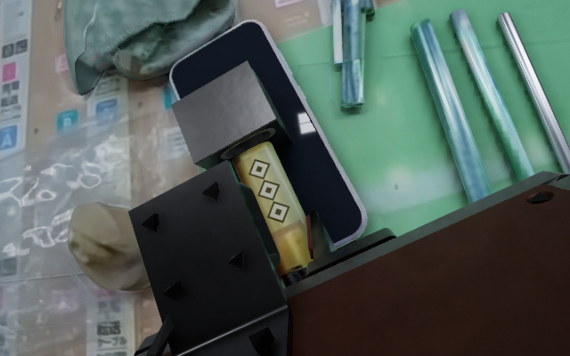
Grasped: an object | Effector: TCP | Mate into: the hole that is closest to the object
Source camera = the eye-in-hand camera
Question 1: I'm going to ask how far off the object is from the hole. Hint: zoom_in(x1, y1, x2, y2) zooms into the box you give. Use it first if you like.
zoom_in(180, 100, 390, 310)
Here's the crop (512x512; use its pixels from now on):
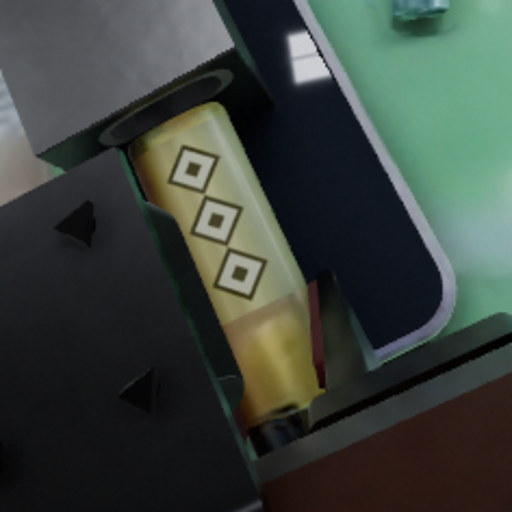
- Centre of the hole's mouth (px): (166, 108)
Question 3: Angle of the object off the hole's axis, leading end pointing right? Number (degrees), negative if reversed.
0.6
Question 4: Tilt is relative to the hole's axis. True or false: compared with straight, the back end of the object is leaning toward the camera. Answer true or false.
false
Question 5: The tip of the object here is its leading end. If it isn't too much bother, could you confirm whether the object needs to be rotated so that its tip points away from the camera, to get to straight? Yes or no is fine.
Yes
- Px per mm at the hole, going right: 4.6
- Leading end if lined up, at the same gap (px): (169, 115)
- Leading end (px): (173, 124)
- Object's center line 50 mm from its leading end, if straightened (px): (266, 326)
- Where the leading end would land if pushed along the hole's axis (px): (170, 118)
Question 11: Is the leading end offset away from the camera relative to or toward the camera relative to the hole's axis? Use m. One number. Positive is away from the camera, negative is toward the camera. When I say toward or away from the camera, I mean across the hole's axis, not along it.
0.0057
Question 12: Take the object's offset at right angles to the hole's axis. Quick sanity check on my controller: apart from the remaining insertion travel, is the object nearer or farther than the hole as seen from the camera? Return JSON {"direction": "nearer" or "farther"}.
{"direction": "farther"}
